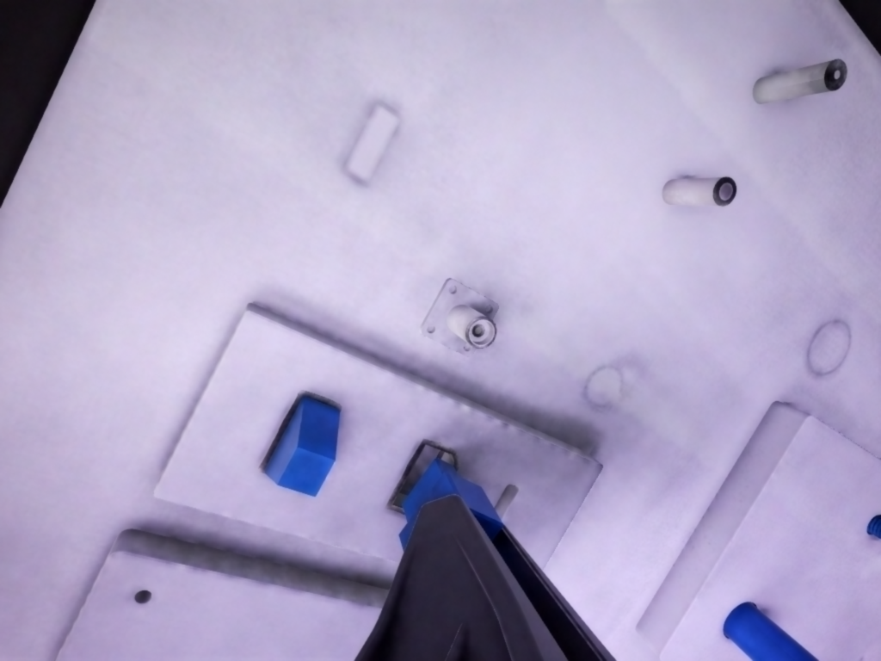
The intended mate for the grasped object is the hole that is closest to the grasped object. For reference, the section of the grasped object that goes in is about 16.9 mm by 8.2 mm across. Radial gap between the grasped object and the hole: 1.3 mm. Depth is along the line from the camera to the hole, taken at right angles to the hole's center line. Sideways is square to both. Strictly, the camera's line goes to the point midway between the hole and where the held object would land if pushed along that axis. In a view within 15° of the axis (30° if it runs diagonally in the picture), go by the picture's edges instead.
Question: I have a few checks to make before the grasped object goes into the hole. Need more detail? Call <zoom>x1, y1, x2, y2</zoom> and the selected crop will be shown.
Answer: <zoom>360, 450, 470, 560</zoom>
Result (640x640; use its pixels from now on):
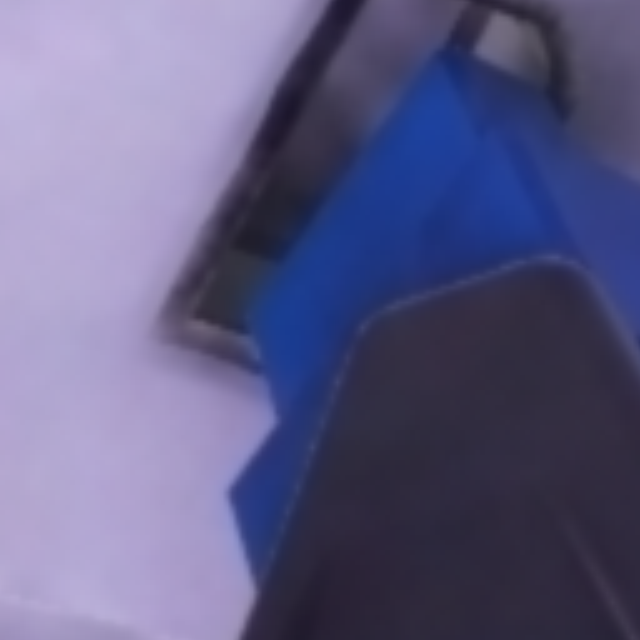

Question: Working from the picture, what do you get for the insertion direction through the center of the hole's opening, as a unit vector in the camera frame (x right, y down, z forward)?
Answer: [-0.31, -0.25, 0.92]

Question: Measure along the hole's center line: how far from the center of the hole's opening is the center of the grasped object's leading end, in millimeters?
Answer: 3 mm

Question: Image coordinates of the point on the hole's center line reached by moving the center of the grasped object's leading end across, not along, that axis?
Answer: [405, 214]

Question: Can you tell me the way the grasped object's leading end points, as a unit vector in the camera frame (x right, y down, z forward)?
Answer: [-0.27, -0.30, 0.92]

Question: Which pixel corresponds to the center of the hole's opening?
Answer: [386, 178]

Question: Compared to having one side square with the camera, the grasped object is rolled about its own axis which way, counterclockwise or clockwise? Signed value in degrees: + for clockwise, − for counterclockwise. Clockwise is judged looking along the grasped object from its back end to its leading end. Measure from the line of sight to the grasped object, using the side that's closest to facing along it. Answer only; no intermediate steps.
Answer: -35

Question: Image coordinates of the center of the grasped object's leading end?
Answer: [408, 213]

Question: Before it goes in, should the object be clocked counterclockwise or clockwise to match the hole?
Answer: counterclockwise
